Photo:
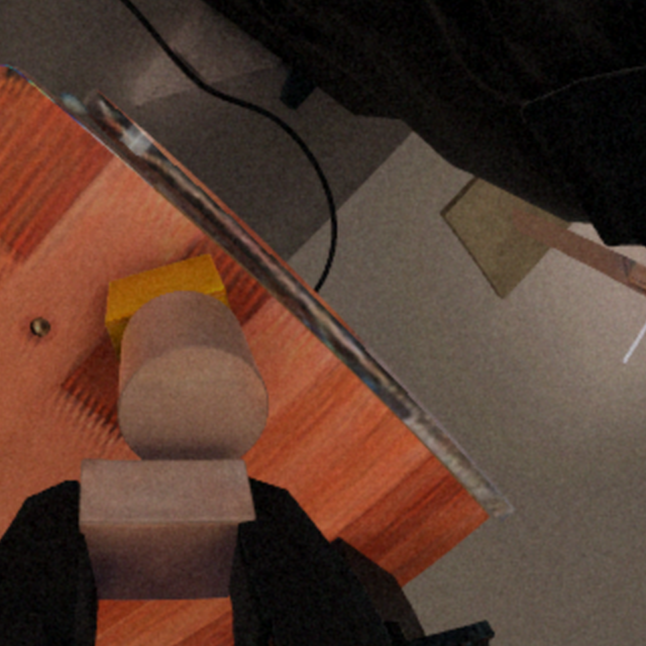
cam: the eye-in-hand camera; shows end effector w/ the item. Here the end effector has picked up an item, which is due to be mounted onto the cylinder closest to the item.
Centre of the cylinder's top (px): [194, 415]
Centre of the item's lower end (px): [158, 504]
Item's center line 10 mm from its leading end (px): [160, 546]
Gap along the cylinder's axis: 4.3 mm
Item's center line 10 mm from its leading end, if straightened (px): [159, 539]
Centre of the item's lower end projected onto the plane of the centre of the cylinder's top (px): [157, 491]
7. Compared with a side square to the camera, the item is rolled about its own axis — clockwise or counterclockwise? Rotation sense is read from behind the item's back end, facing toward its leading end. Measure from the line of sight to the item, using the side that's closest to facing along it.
Clockwise
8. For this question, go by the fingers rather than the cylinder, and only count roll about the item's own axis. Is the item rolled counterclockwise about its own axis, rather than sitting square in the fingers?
No
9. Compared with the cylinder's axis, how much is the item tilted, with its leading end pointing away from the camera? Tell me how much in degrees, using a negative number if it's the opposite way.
-12
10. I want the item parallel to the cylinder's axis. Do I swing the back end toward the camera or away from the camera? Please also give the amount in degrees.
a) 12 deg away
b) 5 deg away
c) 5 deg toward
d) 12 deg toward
d
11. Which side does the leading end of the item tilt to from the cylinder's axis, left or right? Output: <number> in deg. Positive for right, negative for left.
0
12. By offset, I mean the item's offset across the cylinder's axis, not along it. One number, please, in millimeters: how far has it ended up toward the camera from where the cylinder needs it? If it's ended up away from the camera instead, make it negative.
-17.6 mm
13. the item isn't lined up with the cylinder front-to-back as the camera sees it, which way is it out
back, away from the camera
